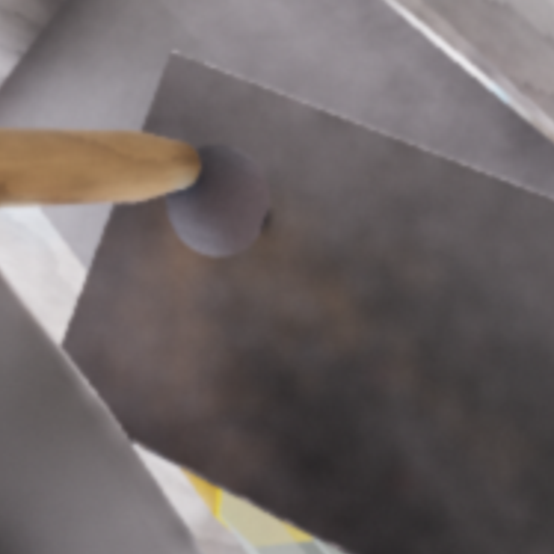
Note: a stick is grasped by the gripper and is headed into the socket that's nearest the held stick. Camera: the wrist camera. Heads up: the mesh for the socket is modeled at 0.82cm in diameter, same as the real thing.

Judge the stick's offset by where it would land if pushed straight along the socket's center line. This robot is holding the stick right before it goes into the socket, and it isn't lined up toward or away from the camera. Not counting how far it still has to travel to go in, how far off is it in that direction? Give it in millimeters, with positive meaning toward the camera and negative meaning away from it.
-2.9 mm
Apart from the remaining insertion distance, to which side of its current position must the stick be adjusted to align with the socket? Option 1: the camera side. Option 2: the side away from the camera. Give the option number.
1
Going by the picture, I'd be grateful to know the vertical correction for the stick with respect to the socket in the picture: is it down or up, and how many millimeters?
Down, 1.4 mm
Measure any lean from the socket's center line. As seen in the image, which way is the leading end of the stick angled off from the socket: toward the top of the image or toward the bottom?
top
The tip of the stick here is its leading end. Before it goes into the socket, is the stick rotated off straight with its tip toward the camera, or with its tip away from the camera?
It's rotated with its tip toward the camera.
